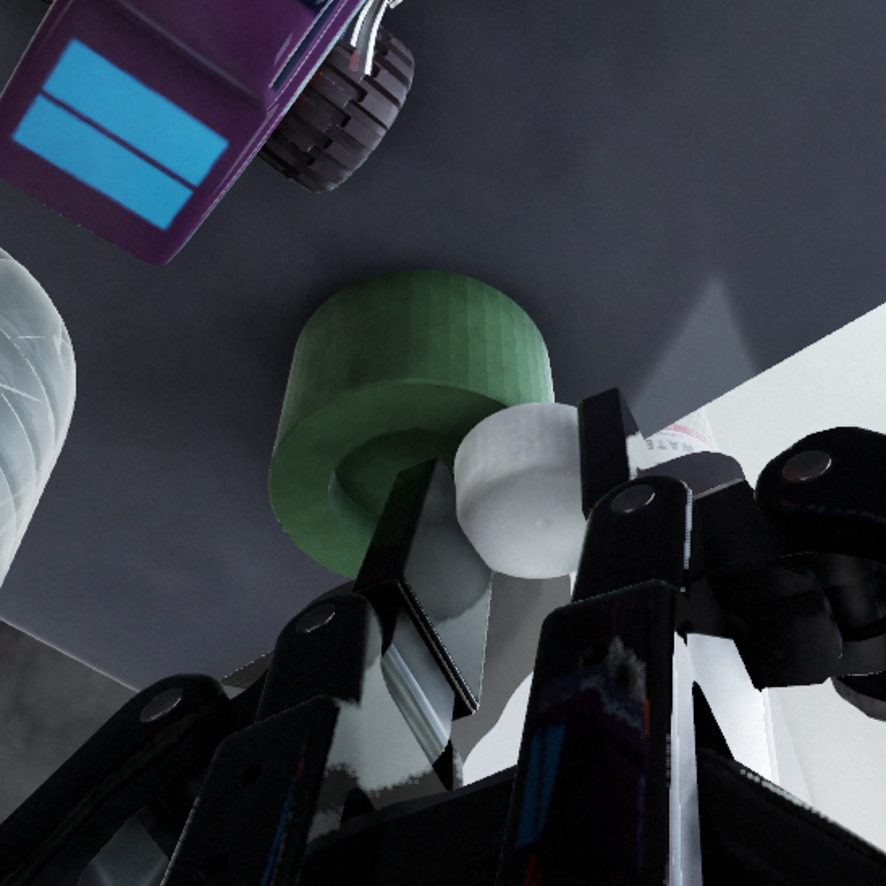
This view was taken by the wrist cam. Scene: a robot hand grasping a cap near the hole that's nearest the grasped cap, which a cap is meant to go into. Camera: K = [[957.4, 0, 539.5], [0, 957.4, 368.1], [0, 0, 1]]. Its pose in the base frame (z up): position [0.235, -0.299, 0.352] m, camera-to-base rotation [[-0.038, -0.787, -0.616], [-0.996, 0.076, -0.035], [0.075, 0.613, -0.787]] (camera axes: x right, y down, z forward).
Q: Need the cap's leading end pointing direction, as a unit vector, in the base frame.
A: [0.00, 0.00, -1.00]

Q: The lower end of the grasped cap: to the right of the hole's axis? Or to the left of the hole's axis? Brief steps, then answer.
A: Leading end at [537, 466], hole at [418, 495]
Gap along the axis ≈ 2.0 mm
Pushed straight in, it lands at [536, 458]
Its miss has a component of 119.3 px to the right
Scale that way ≈ 6.01 px/mm
Offset = 119.3 / 6.01 = 19.9 mm
Answer: Right

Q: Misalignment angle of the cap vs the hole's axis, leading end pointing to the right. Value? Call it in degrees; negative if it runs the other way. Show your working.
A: Leading end at [537, 466]
10 mm back along its center line: [542, 511]
If it were straight, that would be at [542, 511]
The difference has a component of 0.1 px to the right
At about 6.43 px/mm, that's 0.1 / 6.43 = 0.0 mm
Its rear end leans asin(0.0 / 10) = 0° that way
Answer: 0

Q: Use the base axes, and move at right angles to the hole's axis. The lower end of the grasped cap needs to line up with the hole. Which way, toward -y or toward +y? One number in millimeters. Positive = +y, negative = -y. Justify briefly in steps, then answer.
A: Move to the right ≈ -19.8 mm, along [-0.05, -1.00, 0.00]
Move away from the viewer ≈ 7.5 mm, along [-1.00, 0.05, 0.00]
y: -19.8 × -1.0 + 7.5 × 0.05 = 20.2 mm
Answer: 20.2

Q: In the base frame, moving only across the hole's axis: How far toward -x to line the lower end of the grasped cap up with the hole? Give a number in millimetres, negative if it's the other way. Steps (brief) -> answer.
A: Move to the right ≈ -19.8 mm, along [-0.05, -1.00, 0.00]
Move away from the viewer ≈ 7.5 mm, along [-1.00, 0.05, 0.00]
x: -19.8 × -0.05 + 7.5 × -1.0 = -6.5 mm
Answer: 6.5

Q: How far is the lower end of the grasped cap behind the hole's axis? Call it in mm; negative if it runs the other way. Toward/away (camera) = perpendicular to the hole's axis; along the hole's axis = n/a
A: -7.5

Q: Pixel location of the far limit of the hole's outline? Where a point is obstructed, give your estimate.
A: [423, 555]

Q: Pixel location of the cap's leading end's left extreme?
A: [453, 470]
